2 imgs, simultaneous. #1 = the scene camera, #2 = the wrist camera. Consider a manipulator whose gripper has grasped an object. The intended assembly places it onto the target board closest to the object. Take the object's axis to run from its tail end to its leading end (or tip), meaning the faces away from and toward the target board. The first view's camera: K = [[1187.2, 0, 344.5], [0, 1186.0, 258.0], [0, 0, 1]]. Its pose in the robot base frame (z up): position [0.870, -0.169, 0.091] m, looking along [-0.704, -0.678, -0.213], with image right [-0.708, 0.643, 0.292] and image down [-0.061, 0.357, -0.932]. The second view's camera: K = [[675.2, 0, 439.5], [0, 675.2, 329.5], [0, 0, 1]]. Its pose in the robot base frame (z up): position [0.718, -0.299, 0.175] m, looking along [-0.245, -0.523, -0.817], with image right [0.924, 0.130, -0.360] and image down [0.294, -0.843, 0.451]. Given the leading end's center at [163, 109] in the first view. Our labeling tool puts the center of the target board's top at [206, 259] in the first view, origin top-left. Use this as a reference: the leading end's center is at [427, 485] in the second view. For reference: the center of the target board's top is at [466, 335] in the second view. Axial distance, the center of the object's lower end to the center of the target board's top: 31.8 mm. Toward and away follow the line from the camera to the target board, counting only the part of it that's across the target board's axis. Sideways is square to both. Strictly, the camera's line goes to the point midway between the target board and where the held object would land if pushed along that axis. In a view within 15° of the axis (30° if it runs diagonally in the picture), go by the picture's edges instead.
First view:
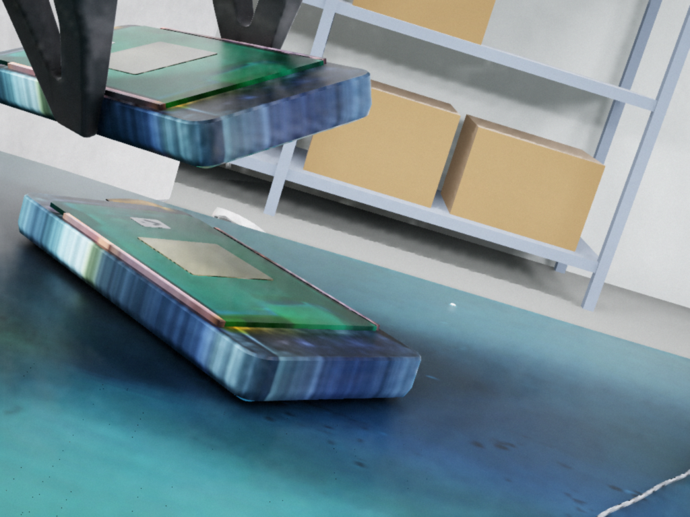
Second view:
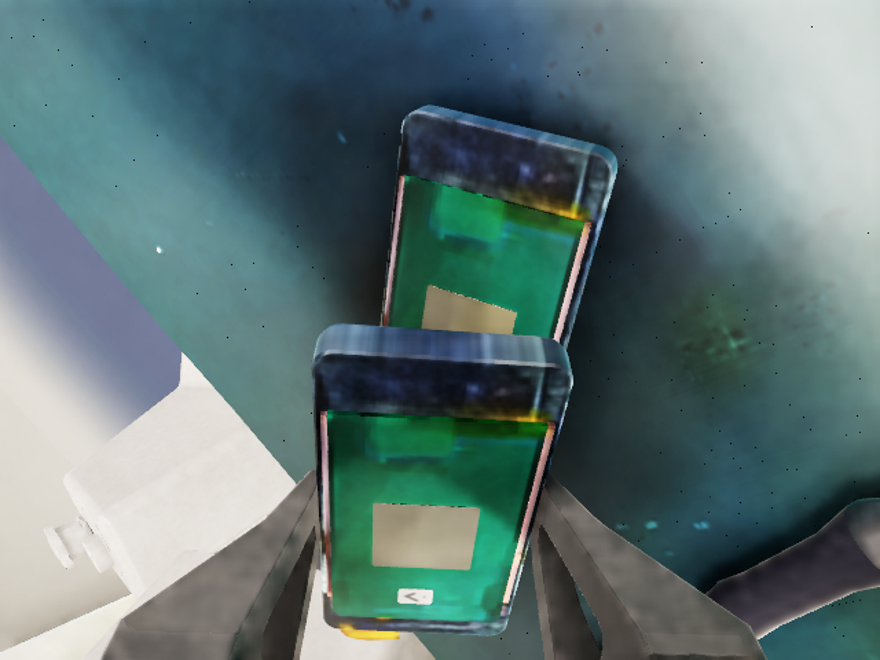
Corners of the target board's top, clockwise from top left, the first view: [40, 198], [196, 214], [383, 326], [220, 321]
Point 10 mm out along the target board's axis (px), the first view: [216, 223]
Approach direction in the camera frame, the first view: [-0.29, 0.93, 0.21]
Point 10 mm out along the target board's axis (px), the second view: [455, 352]
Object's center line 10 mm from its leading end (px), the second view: [426, 516]
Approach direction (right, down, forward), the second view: [0.36, -0.45, 0.82]
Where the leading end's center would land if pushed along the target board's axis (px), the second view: [466, 419]
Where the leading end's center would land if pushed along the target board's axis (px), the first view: [132, 220]

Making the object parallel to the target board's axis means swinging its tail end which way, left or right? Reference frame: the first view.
Right

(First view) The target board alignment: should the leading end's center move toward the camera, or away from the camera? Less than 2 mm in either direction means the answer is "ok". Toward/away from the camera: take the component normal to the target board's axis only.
Toward

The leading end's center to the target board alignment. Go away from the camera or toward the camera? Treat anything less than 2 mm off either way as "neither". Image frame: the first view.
Toward

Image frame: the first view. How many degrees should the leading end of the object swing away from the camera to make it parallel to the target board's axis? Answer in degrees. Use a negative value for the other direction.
-9

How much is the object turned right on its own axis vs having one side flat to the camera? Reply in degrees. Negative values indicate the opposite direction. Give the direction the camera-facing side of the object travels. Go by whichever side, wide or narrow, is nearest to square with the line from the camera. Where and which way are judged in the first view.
33
